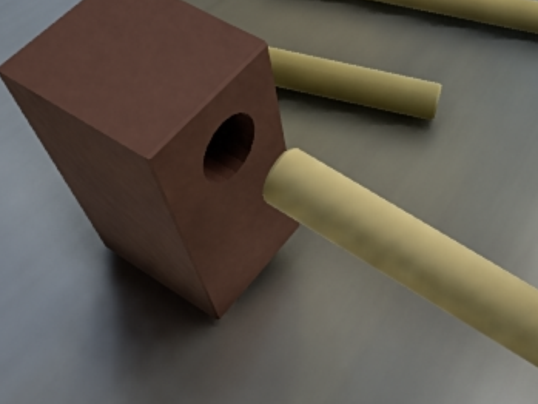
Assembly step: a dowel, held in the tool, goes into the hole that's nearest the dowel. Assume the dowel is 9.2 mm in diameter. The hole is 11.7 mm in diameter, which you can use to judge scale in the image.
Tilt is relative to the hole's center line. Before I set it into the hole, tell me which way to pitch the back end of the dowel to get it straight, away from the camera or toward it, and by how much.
Toward the camera by 8°

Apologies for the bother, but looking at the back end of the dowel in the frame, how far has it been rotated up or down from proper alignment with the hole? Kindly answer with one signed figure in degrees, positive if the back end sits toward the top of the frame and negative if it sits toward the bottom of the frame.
-2°

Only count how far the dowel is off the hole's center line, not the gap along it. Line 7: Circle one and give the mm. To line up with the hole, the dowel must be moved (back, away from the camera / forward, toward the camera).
Forward, toward the camera, 1.5 mm
